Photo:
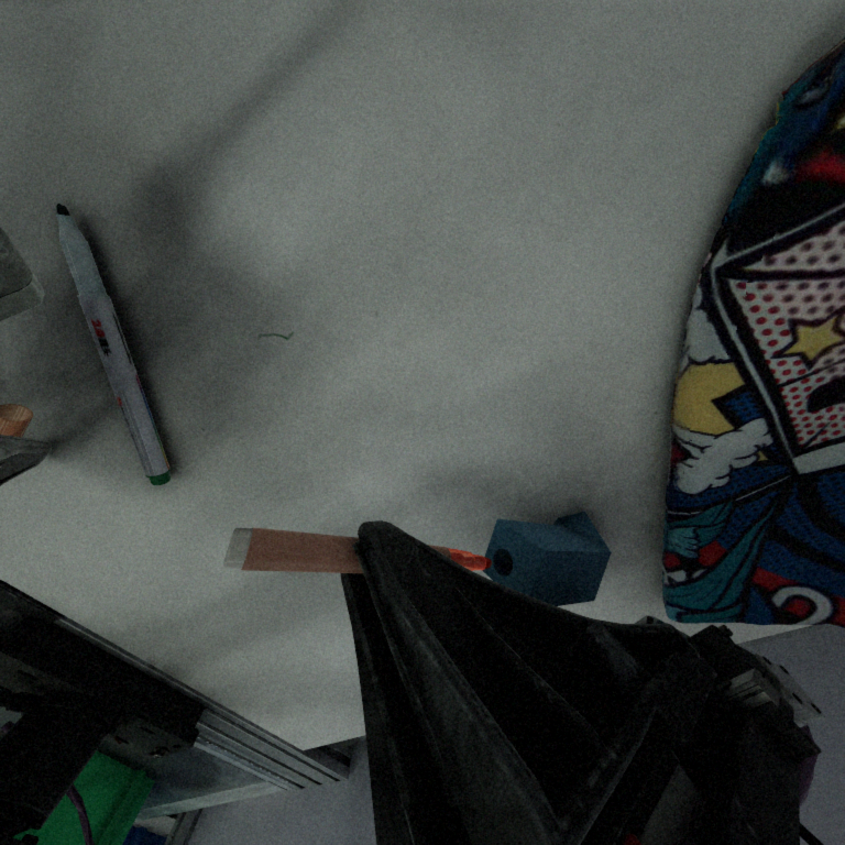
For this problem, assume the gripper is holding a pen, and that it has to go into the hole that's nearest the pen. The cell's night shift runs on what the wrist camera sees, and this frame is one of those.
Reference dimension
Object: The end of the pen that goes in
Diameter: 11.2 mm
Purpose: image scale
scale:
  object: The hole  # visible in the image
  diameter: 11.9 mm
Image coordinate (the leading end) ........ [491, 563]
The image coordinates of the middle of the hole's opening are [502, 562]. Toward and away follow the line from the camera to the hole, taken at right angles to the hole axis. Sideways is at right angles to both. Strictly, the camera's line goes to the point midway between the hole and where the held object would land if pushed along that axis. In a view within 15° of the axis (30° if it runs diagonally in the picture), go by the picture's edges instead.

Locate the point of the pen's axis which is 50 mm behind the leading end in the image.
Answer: [393, 556]
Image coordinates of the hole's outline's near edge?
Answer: [512, 562]
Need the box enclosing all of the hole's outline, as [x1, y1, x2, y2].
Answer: [493, 548, 513, 576]
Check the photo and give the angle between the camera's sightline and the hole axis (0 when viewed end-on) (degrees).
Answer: 40.4°
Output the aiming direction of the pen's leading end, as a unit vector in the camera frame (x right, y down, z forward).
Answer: [0.85, 0.26, 0.46]
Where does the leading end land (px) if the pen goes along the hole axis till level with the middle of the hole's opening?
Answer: [502, 562]
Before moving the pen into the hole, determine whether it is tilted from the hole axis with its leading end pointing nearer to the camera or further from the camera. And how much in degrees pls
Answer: nearer, 3.8°
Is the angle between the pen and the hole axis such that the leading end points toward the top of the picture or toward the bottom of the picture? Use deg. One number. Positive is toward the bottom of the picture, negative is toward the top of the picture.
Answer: 2.7
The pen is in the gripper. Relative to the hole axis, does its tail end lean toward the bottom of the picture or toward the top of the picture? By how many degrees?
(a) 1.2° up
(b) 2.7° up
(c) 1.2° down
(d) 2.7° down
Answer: b
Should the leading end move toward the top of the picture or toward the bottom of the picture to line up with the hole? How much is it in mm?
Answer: up, 0.3 mm
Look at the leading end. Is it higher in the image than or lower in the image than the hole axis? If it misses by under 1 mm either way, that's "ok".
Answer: ok
